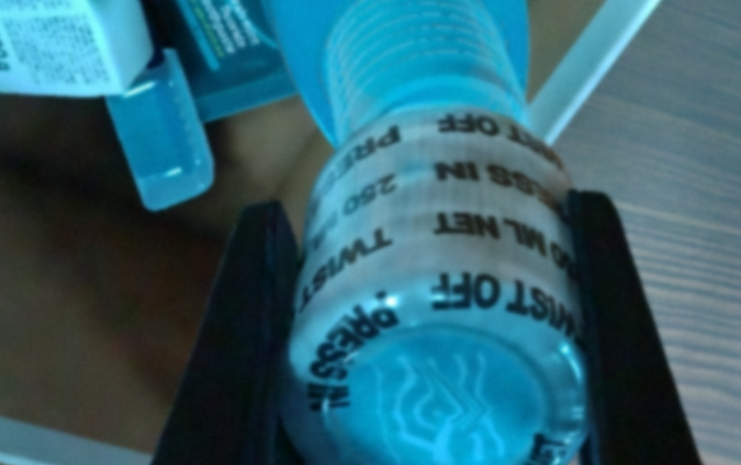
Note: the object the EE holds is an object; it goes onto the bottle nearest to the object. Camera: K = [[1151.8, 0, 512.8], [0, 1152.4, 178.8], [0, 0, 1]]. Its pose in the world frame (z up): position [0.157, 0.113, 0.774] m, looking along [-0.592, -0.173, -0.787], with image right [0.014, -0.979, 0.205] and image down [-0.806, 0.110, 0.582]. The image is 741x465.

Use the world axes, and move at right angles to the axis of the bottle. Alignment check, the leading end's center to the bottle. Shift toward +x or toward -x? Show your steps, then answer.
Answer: Move to the right ≈ 1.2 mm, along [0.19, -0.98, 0.00]
Move further from the camera ≈ -4.5 mm, along [-0.98, -0.19, 0.00]
x: 1.2 × 0.19 + -4.5 × -0.98 = 4.6 mm
Answer: +x
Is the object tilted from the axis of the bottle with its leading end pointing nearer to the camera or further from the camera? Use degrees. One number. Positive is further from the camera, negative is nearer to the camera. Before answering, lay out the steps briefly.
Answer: Leading end at (444, 206)
30 mm back along its center line: (438, 369)
If it were straight, that would be at (490, 382)
The difference has a component of 22.4 px nearer to the camera
At about 6.8 px/mm, that's 22.4 / 6.8 = 3.3 mm
Its rear end leans asin(3.3 / 30) = 6° that way, so its leading end points further from the camera
Answer: 6
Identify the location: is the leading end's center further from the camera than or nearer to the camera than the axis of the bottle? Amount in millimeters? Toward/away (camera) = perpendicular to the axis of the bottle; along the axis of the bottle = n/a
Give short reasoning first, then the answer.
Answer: Leading end at (444, 206), bottle at (441, 157)
Gap along the axis ≈ 4.0 mm
Pushed straight on, it lands at (439, 187)
Its miss has a component of 28.9 px further from the camera
Scale that way ≈ 6.42 px/mm
Offset = 28.9 / 6.42 = 4.5 mm
Answer: 4.5 mm further
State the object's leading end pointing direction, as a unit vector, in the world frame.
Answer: [-0.08, -0.18, -0.98]
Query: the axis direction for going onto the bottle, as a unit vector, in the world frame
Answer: [0.00, 0.00, -1.00]
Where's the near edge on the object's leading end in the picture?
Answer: (416, 95)
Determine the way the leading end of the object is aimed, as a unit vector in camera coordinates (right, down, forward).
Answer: [-0.03, -0.53, 0.85]
